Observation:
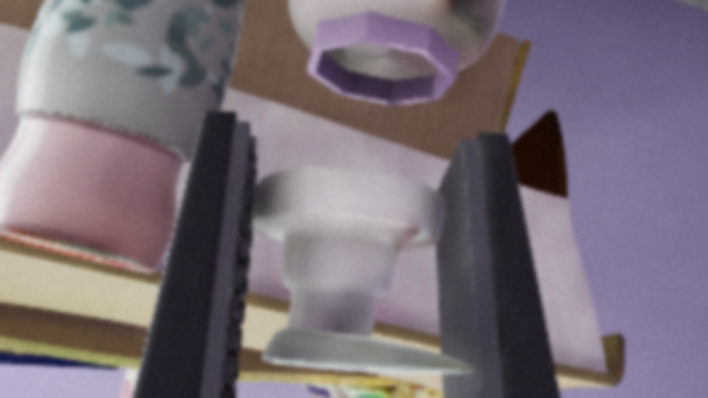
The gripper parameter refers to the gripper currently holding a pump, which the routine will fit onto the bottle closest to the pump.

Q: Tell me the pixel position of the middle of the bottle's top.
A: (380, 76)
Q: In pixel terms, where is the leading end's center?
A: (352, 191)
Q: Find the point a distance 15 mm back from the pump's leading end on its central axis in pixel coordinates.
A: (344, 282)
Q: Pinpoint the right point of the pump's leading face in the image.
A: (446, 201)
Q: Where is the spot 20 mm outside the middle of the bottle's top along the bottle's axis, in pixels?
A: (363, 185)
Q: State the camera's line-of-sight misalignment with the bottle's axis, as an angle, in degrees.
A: 65
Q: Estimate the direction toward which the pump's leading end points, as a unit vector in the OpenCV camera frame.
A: [0.08, -0.95, 0.29]
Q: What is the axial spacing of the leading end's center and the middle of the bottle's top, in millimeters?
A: 21
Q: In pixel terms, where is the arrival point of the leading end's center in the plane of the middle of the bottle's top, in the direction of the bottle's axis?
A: (370, 75)
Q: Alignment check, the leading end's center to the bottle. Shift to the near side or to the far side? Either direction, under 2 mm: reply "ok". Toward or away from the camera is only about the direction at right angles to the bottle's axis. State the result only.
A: ok
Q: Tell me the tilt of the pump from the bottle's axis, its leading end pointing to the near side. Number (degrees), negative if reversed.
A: 0
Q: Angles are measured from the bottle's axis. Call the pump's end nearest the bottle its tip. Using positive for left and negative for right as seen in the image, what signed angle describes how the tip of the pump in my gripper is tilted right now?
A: 3°
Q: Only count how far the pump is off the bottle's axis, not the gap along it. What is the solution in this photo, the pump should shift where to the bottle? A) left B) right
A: B
